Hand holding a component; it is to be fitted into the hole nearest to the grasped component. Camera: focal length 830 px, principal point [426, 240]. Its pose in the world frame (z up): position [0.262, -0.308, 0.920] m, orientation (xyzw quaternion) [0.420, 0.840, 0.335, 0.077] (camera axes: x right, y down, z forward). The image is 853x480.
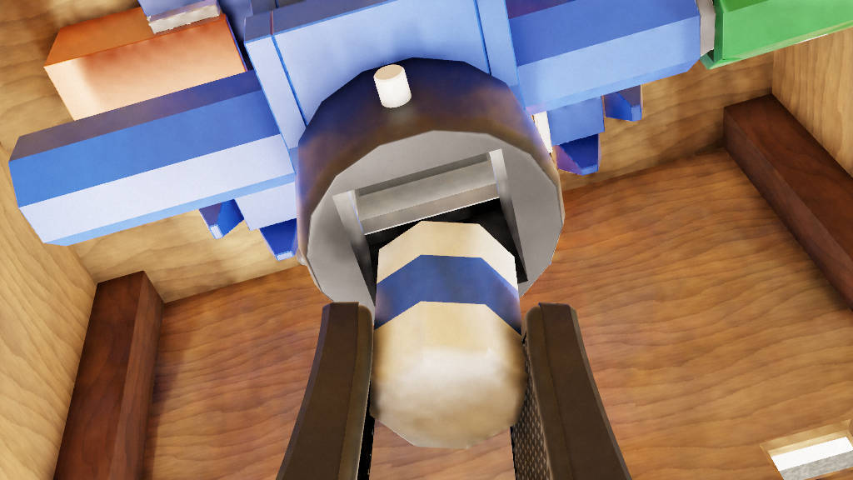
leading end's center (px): [444, 265]
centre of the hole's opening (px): [436, 241]
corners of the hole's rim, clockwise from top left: [331, 195], [502, 147], [529, 281], [379, 322]
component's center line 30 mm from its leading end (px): [447, 409]
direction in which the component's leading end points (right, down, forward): [0.00, -0.64, 0.76]
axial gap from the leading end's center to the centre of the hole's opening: 0.0046 m
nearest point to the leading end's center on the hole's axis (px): [441, 258]
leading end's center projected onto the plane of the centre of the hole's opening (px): [439, 248]
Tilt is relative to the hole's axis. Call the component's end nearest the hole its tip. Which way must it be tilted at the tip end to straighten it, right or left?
left
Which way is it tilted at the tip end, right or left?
right
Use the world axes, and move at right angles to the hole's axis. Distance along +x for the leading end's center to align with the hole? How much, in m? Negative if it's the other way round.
-0.0009
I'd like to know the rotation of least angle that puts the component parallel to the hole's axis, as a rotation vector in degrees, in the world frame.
[-6, -6, 0]
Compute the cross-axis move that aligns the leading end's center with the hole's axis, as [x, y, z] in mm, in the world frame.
[-0.9, -1.5, 0.0]
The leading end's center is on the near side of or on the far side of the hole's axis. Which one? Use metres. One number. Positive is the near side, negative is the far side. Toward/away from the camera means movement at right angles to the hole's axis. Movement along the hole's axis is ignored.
-0.0018
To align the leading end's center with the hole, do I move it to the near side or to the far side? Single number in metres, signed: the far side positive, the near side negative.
-0.0018
